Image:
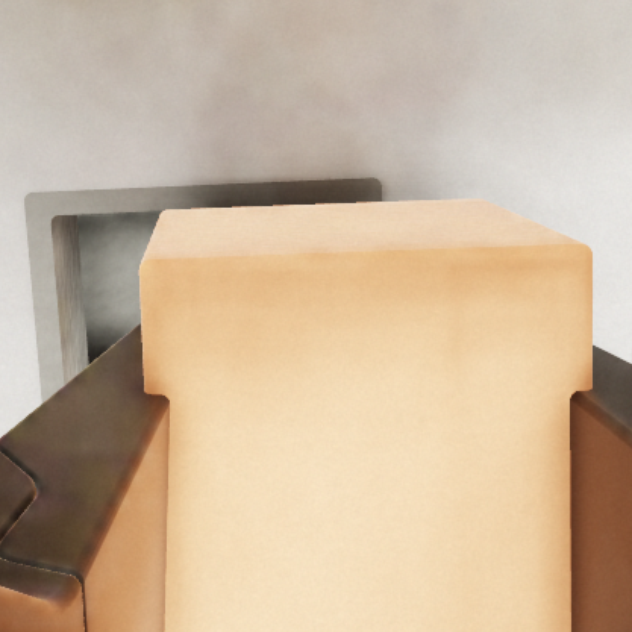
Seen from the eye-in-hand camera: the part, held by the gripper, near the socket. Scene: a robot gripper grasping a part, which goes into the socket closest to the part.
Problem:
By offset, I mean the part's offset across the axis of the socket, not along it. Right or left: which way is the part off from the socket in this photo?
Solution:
It's off to the right.
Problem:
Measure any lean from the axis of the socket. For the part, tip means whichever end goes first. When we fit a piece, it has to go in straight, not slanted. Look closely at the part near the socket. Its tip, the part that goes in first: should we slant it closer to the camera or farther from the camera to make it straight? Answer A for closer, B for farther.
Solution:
A
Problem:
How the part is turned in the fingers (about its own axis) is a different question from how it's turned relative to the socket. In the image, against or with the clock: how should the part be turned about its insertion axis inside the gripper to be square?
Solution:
with the clock
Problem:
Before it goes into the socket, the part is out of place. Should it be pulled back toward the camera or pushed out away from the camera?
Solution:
Pushed out
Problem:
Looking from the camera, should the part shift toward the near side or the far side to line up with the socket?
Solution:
Far side
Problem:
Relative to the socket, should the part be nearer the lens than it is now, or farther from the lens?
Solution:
Farther
